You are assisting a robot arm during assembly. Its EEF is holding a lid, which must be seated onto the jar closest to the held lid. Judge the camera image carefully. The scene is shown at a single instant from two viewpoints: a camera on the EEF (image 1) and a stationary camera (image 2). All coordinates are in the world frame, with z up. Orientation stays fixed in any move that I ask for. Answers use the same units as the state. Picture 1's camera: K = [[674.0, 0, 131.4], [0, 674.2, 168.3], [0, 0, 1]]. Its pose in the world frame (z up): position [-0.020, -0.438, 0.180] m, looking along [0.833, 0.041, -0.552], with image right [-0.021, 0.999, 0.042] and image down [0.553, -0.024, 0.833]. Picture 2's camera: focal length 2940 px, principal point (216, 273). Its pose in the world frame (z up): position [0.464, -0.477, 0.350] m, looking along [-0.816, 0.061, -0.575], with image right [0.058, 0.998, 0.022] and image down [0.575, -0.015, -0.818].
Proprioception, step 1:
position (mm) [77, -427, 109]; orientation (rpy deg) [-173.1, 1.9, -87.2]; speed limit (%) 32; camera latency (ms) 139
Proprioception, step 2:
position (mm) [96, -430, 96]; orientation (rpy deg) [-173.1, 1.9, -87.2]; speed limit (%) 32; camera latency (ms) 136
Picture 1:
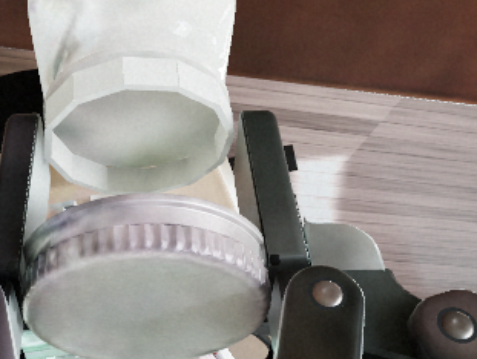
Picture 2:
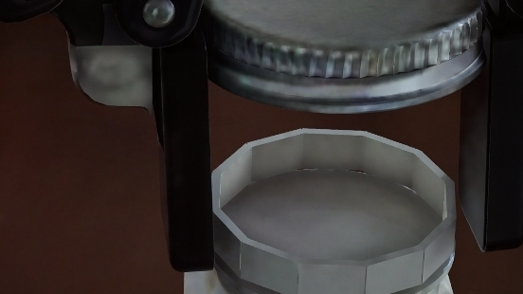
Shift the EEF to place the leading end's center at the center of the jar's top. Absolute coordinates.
[96, -430, 70]
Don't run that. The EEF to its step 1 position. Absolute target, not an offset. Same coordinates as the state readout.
[77, -427, 109]
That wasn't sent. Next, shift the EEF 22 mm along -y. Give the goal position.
[96, -452, 96]
